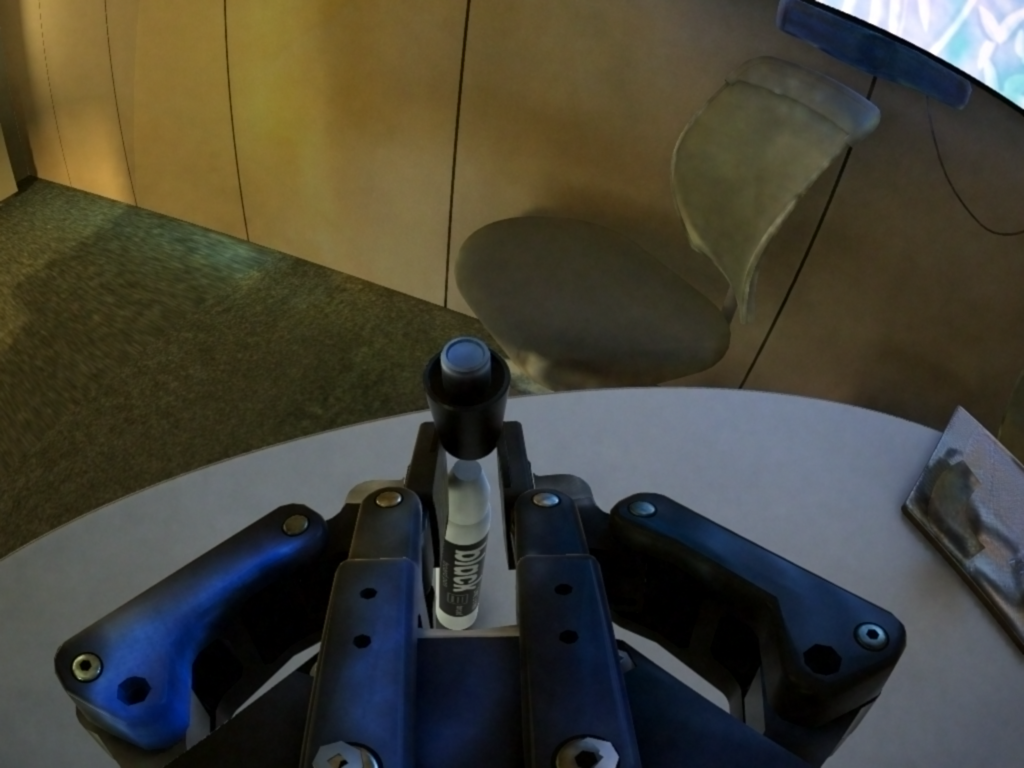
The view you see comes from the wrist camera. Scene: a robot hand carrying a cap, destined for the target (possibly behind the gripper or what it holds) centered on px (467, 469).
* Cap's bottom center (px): x=469, y=435
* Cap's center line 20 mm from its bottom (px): x=467, y=385
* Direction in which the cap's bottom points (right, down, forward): [-0.03, 0.63, 0.78]
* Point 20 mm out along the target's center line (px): x=471, y=421
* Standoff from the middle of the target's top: 17 mm
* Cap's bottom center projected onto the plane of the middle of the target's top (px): x=466, y=475
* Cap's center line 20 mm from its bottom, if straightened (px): x=475, y=377
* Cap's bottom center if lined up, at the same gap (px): x=470, y=429
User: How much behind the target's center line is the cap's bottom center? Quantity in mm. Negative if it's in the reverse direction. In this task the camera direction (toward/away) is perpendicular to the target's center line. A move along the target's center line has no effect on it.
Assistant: -2
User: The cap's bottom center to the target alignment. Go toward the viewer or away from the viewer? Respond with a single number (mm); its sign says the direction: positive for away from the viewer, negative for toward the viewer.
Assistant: +2
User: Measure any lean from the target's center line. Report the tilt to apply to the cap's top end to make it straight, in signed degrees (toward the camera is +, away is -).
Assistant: -8°
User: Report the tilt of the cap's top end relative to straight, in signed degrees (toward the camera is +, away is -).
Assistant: +8°
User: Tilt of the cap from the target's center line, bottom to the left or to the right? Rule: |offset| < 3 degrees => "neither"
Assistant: Right
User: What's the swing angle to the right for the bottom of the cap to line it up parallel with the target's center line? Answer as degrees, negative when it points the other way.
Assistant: -5
